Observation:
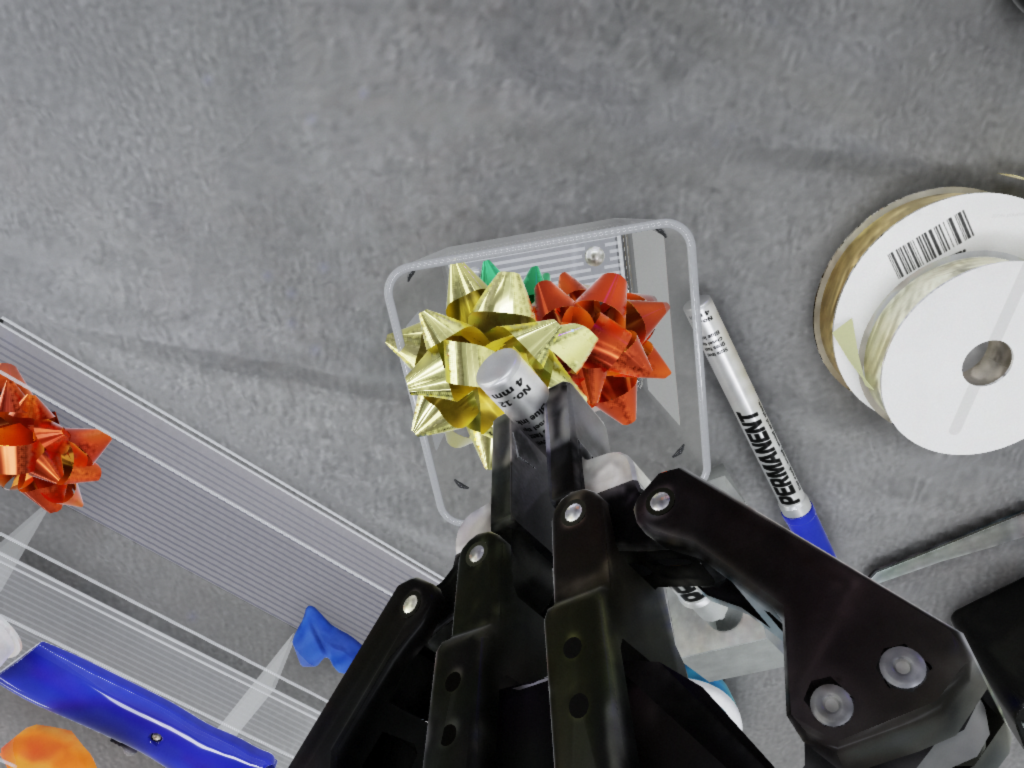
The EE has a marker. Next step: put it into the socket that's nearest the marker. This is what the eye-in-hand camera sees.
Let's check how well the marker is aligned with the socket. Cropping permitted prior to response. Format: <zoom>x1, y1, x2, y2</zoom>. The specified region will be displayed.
<zoom>680, 560, 780, 660</zoom>
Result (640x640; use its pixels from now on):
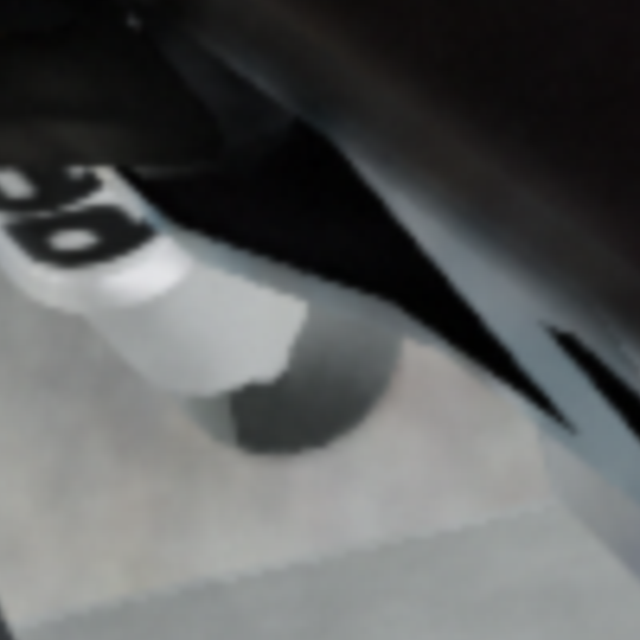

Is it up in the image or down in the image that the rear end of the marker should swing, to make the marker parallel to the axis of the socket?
down

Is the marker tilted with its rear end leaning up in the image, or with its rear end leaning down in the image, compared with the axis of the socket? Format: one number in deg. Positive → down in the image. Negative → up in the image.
-7

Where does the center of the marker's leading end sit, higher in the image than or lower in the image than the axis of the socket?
lower

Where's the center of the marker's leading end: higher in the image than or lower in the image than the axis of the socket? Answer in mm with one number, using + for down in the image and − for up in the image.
+4
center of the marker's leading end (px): (270, 363)
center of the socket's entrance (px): (276, 327)
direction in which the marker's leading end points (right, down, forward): [0.57, 0.63, 0.53]
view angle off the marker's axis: 33 degrees

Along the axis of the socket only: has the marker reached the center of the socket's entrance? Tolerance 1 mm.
no
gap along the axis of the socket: 4 mm
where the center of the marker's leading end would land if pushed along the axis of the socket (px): (298, 390)
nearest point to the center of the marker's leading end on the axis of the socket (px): (247, 300)
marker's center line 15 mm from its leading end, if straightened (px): (169, 269)
